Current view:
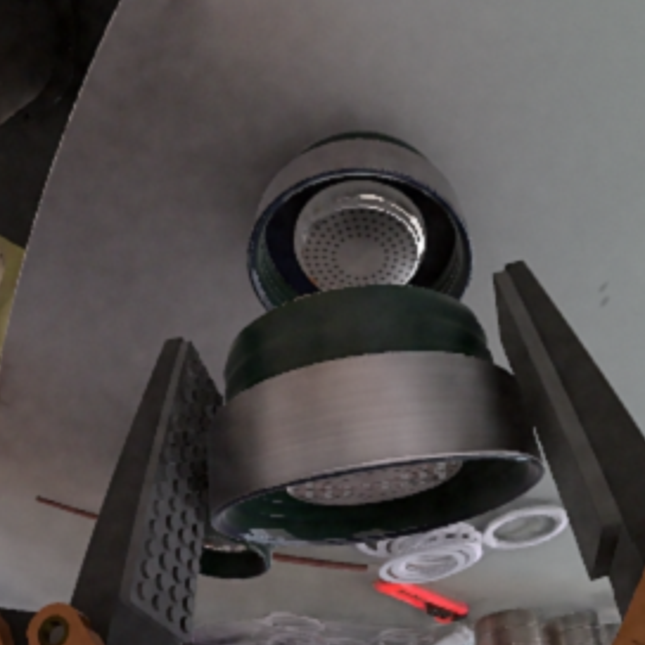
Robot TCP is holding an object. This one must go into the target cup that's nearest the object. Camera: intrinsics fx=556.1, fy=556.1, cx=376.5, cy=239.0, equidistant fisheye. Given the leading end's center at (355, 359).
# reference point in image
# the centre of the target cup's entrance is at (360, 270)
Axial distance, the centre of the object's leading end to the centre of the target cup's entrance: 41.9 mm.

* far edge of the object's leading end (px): (351, 409)
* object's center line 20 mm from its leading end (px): (368, 438)
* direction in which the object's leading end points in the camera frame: [-0.16, -0.75, 0.64]
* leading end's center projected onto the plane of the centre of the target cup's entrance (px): (356, 254)
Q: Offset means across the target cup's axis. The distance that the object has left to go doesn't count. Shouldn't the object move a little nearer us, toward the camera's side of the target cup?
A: No
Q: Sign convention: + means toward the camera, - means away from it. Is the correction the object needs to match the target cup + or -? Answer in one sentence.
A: The correction is -.
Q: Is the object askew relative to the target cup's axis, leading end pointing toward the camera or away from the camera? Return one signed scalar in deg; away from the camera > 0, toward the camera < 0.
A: -15
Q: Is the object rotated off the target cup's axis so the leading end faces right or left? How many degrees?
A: left, 8°
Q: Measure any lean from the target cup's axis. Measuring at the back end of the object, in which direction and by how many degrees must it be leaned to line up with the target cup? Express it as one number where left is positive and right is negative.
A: +8°
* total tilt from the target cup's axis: 17°
